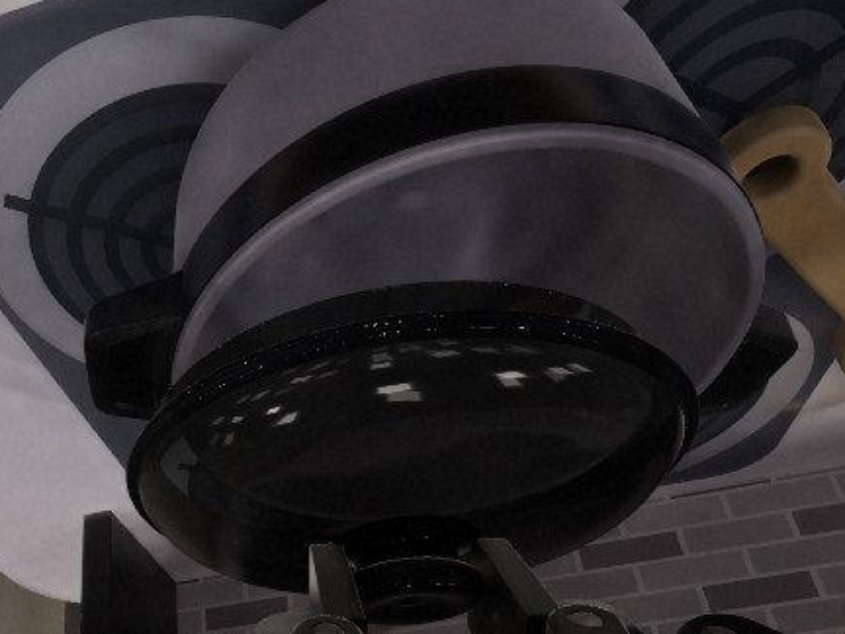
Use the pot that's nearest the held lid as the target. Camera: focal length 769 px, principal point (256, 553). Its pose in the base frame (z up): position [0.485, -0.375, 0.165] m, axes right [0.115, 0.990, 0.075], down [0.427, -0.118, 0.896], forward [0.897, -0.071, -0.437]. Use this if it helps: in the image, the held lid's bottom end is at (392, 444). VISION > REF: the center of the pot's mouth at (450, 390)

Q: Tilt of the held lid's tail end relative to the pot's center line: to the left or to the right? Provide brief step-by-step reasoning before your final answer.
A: Leading end at (392, 444)
30 mm back along its center line: (406, 567)
If it were straight, that would be at (414, 562)
The difference has a component of 9.1 px to the left
At about 4.77 px/mm, that's 9.1 / 4.77 = 1.9 mm
Its tail end leans asin(1.9 / 30) = 4° that way, so its leading end points to the right
So: left
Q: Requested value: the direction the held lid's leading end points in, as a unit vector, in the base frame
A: [-0.09, 0.05, -1.00]
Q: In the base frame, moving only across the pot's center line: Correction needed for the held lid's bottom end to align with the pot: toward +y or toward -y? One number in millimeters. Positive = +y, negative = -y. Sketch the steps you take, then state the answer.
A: Move to the right ≈ 14.8 mm, along [-0.19, 0.98, 0.00]
Move further from the camera ≈ -3.9 mm, along [0.98, 0.19, 0.00]
y: 14.8 × 0.98 + -3.9 × 0.19 = 13.8 mm
So: +13.8
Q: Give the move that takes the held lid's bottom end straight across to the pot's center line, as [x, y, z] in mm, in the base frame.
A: [-6.6, 13.8, 0.0]
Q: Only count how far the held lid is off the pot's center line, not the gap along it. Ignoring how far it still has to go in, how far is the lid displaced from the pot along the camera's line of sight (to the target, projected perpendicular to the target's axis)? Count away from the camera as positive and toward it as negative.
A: +3.9 mm
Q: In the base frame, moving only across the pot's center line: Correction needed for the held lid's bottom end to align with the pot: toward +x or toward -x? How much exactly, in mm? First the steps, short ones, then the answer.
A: Move to the right ≈ 14.8 mm, along [-0.19, 0.98, 0.00]
Move further from the camera ≈ -3.9 mm, along [0.98, 0.19, 0.00]
x: 14.8 × -0.19 + -3.9 × 0.98 = -6.6 mm
So: -x, 6.6 mm
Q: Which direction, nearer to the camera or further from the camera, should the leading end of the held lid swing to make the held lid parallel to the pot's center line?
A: further
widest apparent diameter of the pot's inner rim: 579 px
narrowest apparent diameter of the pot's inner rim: 336 px
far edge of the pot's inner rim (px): (466, 508)
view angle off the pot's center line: 55°
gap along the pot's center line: 8.0 mm
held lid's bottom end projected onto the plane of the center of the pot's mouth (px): (387, 415)
